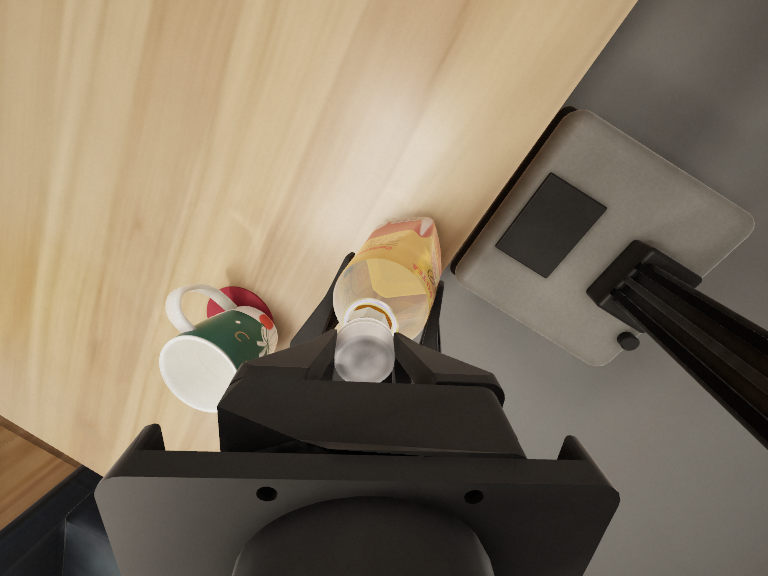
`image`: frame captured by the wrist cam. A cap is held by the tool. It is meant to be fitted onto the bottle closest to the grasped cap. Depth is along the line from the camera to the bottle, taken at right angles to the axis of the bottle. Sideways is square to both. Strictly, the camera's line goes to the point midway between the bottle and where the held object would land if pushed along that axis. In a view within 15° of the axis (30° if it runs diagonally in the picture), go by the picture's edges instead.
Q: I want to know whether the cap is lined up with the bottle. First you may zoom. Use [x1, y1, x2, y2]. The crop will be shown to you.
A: [310, 310, 410, 410]
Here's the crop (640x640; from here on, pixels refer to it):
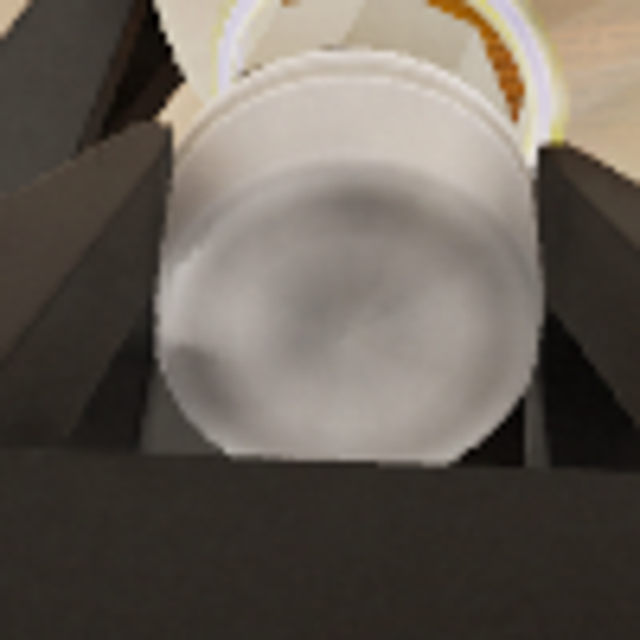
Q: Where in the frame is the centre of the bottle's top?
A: [341, 176]
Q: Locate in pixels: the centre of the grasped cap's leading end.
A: [348, 219]
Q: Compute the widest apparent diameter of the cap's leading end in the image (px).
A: 380 px
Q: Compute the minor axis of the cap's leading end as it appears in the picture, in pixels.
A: 330 px
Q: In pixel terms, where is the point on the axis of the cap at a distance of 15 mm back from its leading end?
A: [349, 325]
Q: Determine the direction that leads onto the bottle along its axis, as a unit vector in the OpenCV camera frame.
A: [0.20, -0.36, 0.91]
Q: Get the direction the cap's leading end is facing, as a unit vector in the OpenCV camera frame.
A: [-0.06, -0.36, 0.93]
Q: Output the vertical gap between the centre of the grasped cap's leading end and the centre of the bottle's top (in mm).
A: 6 mm
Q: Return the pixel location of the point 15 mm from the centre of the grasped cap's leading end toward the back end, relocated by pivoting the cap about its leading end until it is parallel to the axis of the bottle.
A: [297, 324]
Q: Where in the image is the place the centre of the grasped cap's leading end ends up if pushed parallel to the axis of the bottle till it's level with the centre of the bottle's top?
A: [366, 182]
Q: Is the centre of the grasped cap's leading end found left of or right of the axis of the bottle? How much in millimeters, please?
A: right, 2 mm
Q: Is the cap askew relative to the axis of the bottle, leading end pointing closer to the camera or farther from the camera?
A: farther
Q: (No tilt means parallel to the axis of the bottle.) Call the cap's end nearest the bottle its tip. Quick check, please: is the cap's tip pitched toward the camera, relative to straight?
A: No
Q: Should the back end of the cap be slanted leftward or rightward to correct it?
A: It should be slanted leftward.
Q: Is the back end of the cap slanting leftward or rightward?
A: It slants rightward.
